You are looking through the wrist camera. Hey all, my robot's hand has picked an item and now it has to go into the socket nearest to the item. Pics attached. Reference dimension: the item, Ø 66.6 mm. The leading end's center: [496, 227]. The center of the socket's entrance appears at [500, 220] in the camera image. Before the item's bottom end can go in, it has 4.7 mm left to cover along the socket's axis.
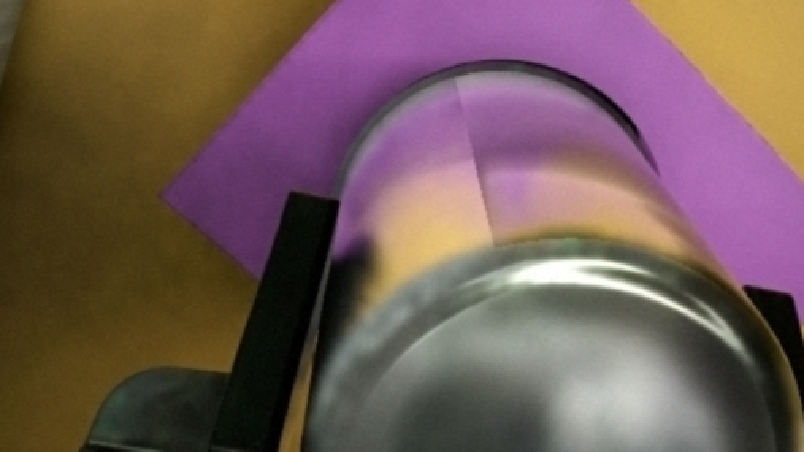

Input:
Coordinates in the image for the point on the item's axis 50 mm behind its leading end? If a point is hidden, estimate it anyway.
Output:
[520, 325]

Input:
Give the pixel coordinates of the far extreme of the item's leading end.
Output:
[492, 379]

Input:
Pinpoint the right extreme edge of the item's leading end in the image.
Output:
[659, 229]

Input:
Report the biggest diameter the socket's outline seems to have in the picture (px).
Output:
326 px

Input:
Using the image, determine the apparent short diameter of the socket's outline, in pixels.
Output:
301 px

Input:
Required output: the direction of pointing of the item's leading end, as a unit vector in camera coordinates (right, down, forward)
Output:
[-0.05, -0.22, 0.97]

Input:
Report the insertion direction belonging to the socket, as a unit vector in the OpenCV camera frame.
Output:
[0.03, -0.32, 0.95]

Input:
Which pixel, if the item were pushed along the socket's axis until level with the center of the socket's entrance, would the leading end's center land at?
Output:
[496, 218]

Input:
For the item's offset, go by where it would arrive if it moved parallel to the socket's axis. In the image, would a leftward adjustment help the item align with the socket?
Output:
No

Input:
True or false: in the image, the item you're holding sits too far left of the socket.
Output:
True

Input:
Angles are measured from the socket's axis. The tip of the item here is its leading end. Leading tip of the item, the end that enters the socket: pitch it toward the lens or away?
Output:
Toward the lens

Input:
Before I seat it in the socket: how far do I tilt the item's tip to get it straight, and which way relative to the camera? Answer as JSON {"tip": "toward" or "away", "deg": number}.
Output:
{"tip": "toward", "deg": 7}

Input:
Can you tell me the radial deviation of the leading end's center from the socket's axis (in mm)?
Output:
0.9 mm
